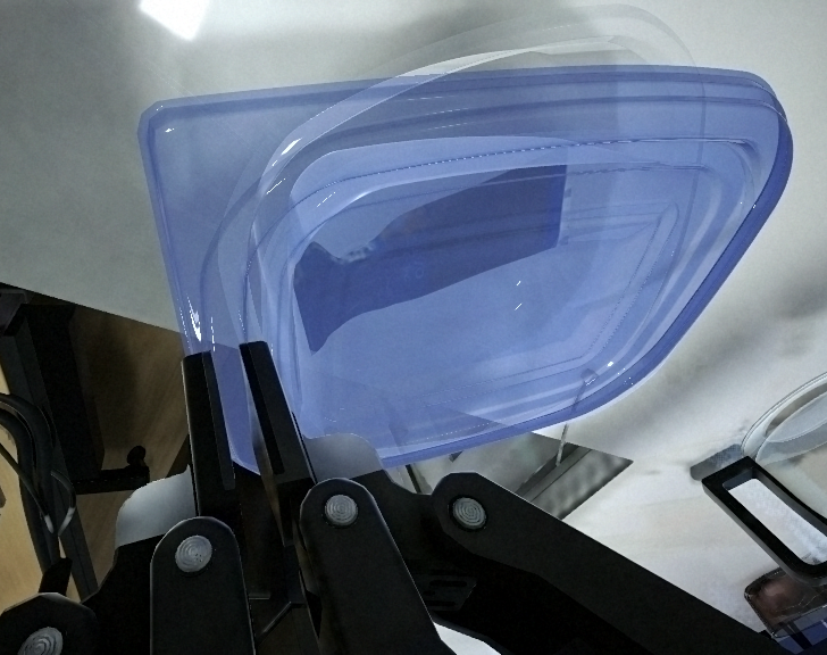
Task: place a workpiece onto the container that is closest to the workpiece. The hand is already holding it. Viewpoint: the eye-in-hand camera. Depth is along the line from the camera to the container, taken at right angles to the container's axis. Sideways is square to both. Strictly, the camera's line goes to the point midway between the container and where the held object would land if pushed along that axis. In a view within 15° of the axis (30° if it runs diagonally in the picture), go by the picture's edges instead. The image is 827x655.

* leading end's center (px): (488, 314)
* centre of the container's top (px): (507, 329)
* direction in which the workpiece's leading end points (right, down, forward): [-0.28, -0.63, 0.72]
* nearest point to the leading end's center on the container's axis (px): (524, 348)
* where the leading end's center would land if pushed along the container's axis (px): (472, 296)

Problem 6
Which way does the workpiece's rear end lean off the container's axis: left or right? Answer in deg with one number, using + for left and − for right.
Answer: -1

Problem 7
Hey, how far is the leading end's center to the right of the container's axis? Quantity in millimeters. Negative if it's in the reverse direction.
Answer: -1

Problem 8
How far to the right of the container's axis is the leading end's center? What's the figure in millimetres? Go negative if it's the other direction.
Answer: -1

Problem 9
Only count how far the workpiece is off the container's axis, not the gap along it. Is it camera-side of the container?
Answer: Yes.

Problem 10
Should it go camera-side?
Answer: No.

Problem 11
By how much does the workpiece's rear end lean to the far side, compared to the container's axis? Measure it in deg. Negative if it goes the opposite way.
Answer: 6
